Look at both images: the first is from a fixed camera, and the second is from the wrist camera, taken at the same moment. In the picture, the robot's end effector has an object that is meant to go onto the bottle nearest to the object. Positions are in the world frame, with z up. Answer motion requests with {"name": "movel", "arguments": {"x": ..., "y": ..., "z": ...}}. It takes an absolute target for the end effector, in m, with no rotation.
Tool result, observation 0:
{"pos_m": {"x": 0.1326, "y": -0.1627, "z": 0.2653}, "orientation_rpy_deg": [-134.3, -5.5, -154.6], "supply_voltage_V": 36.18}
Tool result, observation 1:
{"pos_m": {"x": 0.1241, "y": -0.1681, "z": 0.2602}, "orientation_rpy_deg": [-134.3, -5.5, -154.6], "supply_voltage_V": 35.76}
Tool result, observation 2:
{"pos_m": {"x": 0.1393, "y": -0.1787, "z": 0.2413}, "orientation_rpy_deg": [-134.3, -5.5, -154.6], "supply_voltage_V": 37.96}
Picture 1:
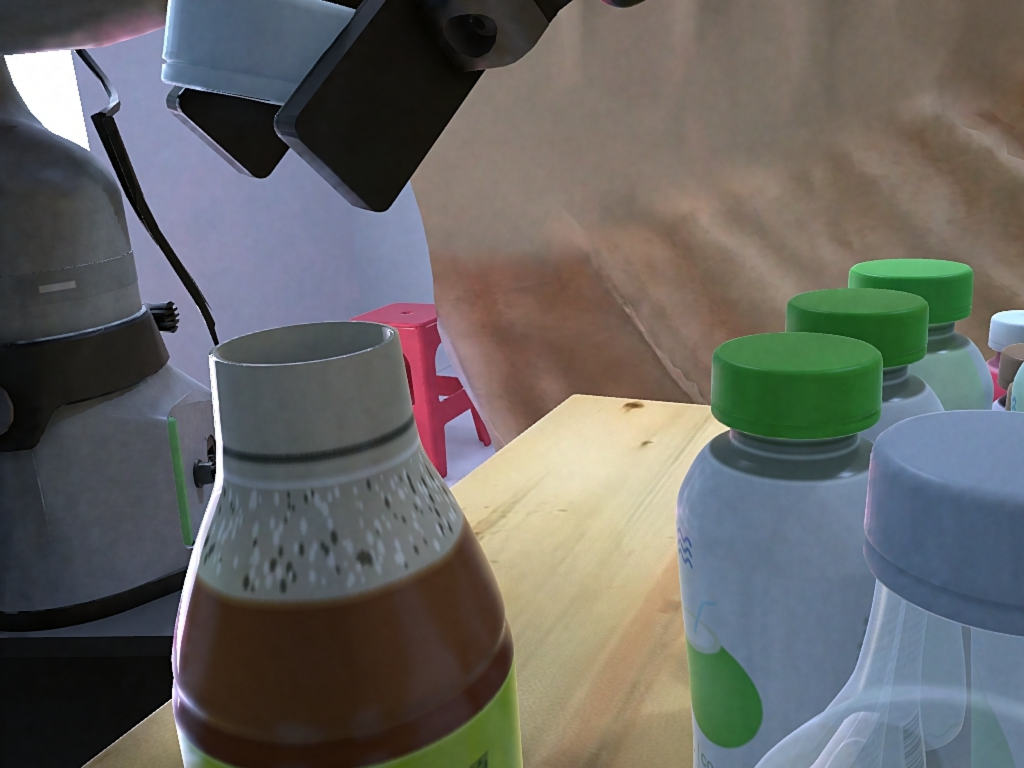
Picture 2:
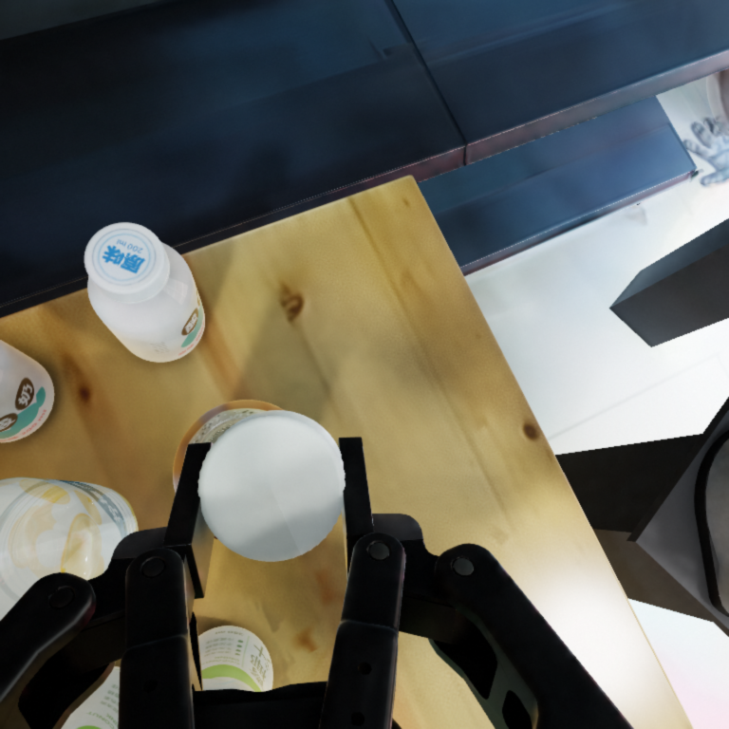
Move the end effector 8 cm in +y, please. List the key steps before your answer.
Now at {"x": 0.1393, "y": -0.1787, "z": 0.2413}
Move by {"x": 0.0000, "y": 0.0800, "z": 0.0000}
x: 0.1393 + 0.0000 = 0.1393
y: -0.1787 + 0.0800 = -0.0987
z: 0.2413 + 0.0000 = 0.2413
Final answer: {"name": "movel", "arguments": {"x": 0.1393, "y": -0.0987, "z": 0.2413}}

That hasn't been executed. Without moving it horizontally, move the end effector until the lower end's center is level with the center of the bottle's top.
{"name": "movel", "arguments": {"x": 0.1393, "y": -0.1787, "z": 0.2019}}

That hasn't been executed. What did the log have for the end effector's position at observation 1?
{"x": 0.1241, "y": -0.1681, "z": 0.2602}
